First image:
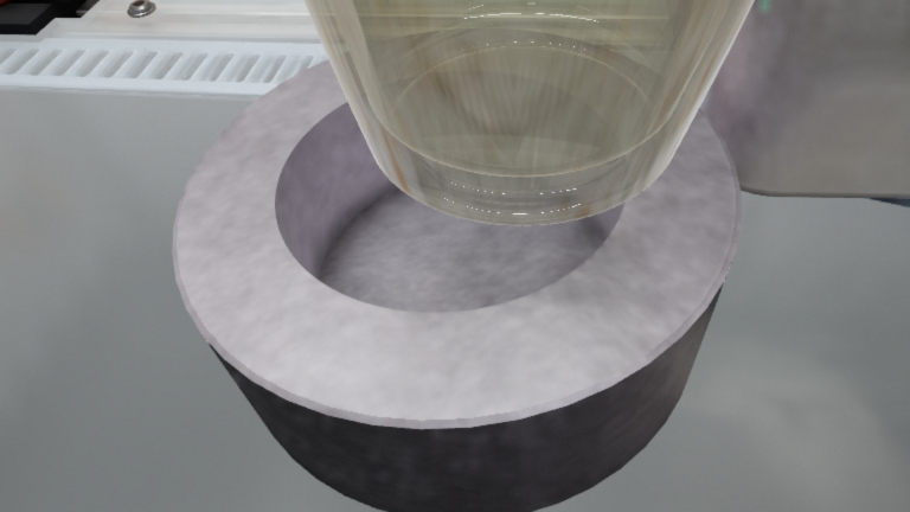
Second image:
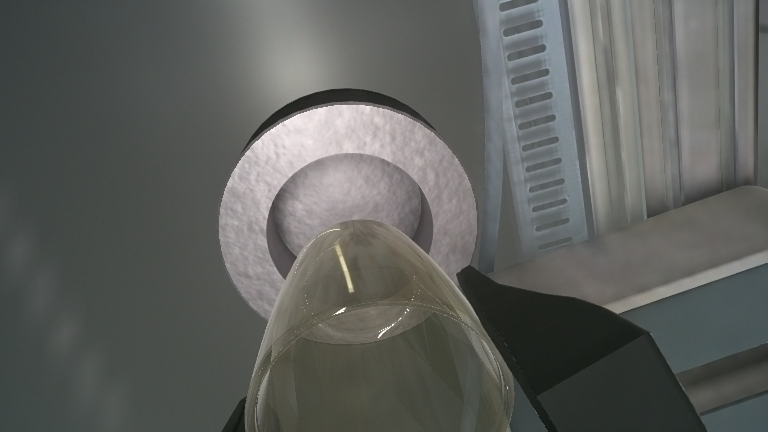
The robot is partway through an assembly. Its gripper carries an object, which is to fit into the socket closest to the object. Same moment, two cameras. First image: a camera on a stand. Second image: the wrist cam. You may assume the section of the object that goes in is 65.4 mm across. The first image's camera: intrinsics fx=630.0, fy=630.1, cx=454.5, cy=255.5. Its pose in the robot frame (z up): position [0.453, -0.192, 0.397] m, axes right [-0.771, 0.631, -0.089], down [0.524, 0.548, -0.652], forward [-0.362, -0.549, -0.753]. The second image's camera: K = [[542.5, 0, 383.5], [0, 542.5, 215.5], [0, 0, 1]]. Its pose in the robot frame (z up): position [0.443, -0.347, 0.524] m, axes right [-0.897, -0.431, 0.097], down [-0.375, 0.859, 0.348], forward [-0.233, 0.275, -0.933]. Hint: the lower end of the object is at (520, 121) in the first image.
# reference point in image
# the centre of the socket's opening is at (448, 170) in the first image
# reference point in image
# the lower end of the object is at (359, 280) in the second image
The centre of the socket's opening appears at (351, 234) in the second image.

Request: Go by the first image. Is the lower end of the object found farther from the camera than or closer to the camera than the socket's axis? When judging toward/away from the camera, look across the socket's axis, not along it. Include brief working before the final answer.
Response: The first image: leading end at (520, 121), socket at (448, 170)
The second image: leading end at (359, 280), socket at (351, 234)
Let g be the gap along the axis, d the offset away from the first image's camera, and s the offset to the right in the first image
s ≈ 14.2 mm
In the first image it looks 6.9 mm out along the axis: 0.75 g + 0.66 d - 0.05 s = 6.9
In the second image it looks 1.3 mm across the axis (right is positive): 0.93 d + 0.37 s = 1.3
Solving: g = 13.9 mm, d = -4.3 mm
Answer: Closer
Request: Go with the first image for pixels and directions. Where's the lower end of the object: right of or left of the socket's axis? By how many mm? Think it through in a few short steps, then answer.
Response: Leading end at (520, 121), socket at (448, 170)
Gap along the axis ≈ 13.8 mm
Pushed straight in, it lands at (521, 178)
Its miss has a component of 71.6 px right
Scale that way ≈ 5.05 px/mm
Offset = 71.6 / 5.05 = 14.2 mm
Answer: Right, 14.2 mm
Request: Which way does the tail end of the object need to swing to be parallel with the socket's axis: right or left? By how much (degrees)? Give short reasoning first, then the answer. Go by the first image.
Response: Leading end at (520, 121)
10 mm back along its center line: (521, 71)
If it were straight, that would be at (519, 72)
The difference has a component of 1.6 px right
At about 6.02 px/mm, that's 1.6 / 6.02 = 0.3 mm
Its tail end leans asin(0.3 / 10) = 2° that way, so its leading end points left
Answer: Left, 2°
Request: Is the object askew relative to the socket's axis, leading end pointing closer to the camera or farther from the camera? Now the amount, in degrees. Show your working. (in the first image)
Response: If it were straight, the object would be seen about 53° from end-on
It's seen about 54° from end-on
Its tail end leans 54 - 53 = 1° farther from the camera, so its leading end points closer to the camera
Answer: Closer, 1°
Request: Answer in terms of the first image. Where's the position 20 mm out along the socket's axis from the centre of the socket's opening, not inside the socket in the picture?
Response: (437, 84)
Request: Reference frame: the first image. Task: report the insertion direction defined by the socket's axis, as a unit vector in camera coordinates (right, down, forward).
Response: [0.09, 0.65, 0.75]
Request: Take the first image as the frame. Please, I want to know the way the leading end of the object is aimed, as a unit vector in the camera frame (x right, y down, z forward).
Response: [0.06, 0.66, 0.75]
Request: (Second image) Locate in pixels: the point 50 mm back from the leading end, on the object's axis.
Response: (371, 353)
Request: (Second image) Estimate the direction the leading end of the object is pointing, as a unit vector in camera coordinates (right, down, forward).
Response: [-0.12, -0.36, 0.92]
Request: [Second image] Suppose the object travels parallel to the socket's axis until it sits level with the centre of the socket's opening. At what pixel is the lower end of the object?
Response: (357, 265)
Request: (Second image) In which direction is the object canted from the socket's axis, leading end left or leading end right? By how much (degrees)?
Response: Left, 1°
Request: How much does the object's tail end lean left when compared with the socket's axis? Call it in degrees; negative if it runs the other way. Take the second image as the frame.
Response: -1
